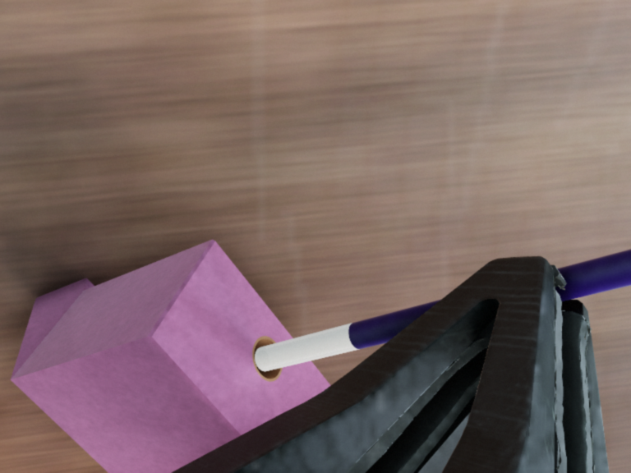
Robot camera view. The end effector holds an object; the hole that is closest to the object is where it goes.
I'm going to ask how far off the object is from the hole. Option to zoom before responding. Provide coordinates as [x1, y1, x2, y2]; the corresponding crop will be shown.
[210, 290, 360, 440]
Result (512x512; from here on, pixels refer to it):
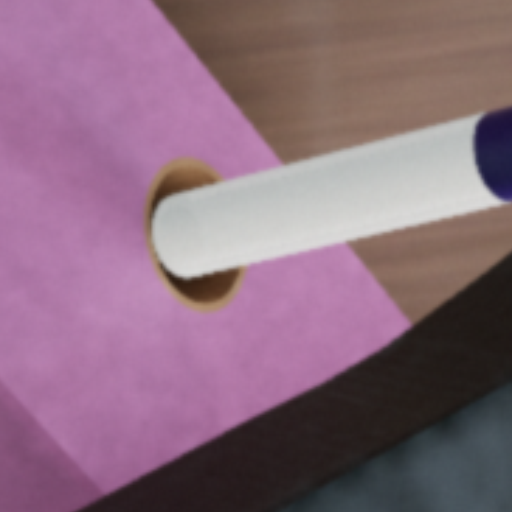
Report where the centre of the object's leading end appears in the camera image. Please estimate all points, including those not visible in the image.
[181, 235]
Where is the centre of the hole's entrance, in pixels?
[197, 234]
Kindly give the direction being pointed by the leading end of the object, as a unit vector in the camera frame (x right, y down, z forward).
[-0.76, 0.28, 0.59]
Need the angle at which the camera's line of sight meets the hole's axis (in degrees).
50°
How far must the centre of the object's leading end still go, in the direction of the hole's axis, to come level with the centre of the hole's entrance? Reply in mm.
0.9 mm
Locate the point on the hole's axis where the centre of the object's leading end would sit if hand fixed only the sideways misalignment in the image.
[207, 231]
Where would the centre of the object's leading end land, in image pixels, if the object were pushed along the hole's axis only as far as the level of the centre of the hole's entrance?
[171, 238]
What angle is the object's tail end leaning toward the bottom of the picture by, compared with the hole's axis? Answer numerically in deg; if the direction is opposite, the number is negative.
0
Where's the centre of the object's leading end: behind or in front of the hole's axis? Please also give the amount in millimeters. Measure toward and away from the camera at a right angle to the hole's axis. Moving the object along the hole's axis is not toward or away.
In front, 2.6 mm
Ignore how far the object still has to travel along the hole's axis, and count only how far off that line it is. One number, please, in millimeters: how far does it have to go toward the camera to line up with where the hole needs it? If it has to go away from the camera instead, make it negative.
-2.6 mm
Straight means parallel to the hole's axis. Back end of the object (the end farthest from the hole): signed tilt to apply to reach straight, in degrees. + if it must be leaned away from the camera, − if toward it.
3°
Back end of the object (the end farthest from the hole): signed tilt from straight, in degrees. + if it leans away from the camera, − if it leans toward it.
-3°
